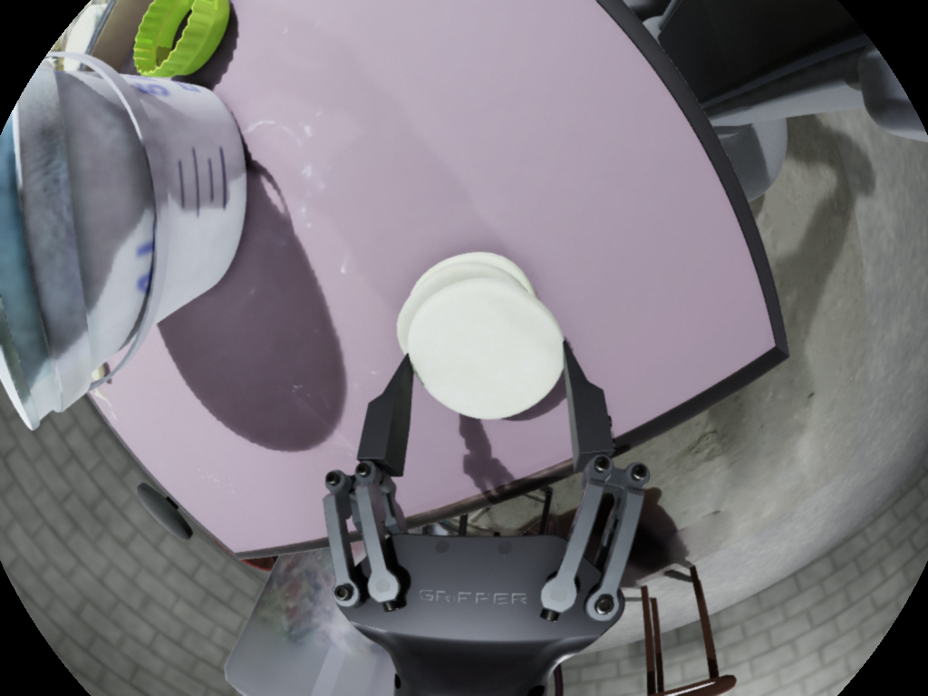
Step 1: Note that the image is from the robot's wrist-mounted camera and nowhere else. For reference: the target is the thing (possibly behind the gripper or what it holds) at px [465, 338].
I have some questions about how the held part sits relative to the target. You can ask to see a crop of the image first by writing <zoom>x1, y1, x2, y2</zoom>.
<zoom>280, 190, 590, 500</zoom>
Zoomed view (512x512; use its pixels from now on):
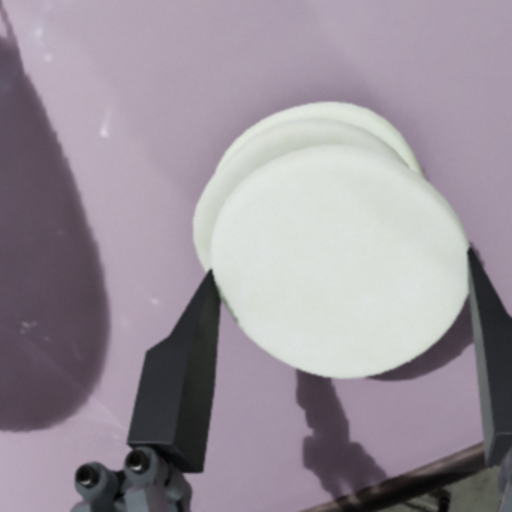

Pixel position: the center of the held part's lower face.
(340, 264)

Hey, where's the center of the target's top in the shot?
(306, 244)

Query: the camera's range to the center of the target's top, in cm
17.9 cm

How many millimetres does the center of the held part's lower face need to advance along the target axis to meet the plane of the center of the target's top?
8.6 mm

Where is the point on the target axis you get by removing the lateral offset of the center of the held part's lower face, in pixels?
(301, 257)

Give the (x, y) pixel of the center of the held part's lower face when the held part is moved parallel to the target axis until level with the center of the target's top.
(343, 251)

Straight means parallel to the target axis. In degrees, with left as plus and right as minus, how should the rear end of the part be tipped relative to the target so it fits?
+3°

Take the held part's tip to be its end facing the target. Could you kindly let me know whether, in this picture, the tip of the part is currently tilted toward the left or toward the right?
The tip is tilted toward the left.
